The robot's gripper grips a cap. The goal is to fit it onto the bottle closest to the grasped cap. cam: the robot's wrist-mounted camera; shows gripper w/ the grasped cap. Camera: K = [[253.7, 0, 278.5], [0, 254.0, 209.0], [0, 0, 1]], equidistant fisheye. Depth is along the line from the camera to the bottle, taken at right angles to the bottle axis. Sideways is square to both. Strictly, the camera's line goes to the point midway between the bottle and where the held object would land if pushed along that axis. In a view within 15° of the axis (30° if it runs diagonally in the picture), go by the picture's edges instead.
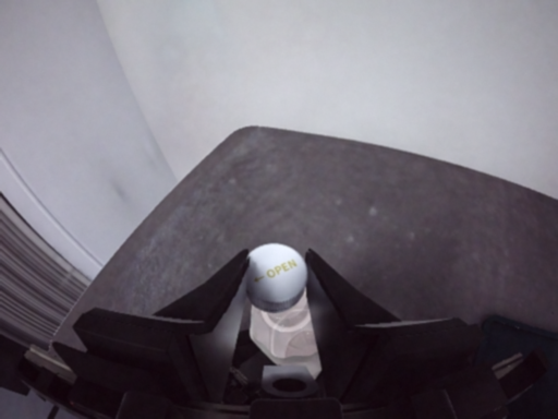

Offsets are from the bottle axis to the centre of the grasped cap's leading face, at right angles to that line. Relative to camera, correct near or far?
Near
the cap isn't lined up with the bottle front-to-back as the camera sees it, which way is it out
back, away from the camera
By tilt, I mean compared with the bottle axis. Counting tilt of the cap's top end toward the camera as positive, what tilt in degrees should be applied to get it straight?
-7°
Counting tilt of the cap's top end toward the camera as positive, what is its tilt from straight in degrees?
7°
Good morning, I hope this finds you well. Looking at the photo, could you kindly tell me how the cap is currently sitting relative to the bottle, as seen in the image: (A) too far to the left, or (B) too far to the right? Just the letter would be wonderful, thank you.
A
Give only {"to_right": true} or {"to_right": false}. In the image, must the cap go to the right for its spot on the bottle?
{"to_right": true}
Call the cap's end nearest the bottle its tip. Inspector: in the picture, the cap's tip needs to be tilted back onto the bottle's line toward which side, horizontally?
Right
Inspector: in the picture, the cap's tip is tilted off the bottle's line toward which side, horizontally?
Left
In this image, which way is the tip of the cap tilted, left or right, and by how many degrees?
Left, 11 degrees
